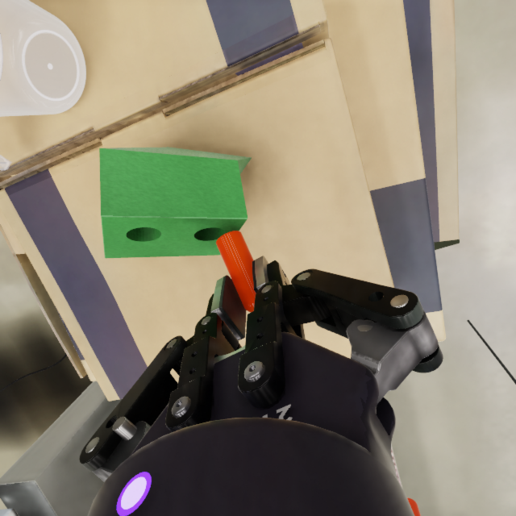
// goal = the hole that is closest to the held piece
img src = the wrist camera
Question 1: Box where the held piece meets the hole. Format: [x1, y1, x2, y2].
[180, 170, 320, 310]
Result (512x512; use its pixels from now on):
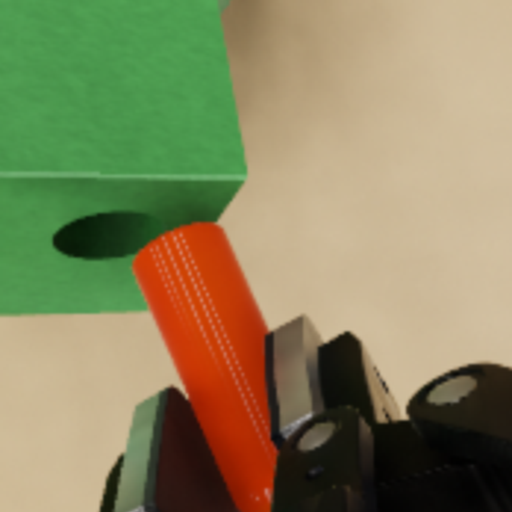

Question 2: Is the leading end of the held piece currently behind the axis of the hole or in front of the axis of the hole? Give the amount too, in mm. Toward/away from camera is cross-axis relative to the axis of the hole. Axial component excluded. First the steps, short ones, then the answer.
Leading end at [177, 248], hole at [109, 236]
Gap along the axis ≈ 6.1 mm
Pushed straight in, it lands at [172, 215]
Its miss has a component of 12.7 px toward the viewer
Scale that way ≈ 2.47 px/mm
Offset = 12.7 / 2.47 = 5.1 mm
Final answer: In front, 5.1 mm

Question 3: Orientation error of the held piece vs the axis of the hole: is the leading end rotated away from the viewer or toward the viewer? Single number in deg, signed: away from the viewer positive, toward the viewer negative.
1

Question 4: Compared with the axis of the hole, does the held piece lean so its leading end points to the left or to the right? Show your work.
Leading end at [177, 248]
30 mm back along its center line: [249, 409]
If it were straight, that would be at [204, 423]
The difference has a component of 46.3 px to the right
At about 6.33 px/mm, that's 46.3 / 6.33 = 7.3 mm
Its tail end leans asin(7.3 / 30) = 14° that way, so its leading end points to the left
Final answer: Left

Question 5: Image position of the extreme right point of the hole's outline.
[166, 228]

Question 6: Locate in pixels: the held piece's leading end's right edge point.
[224, 230]

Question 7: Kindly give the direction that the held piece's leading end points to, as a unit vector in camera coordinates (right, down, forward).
[-0.40, -0.86, 0.31]

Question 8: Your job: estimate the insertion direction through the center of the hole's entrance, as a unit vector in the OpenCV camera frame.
[-0.17, -0.93, 0.32]
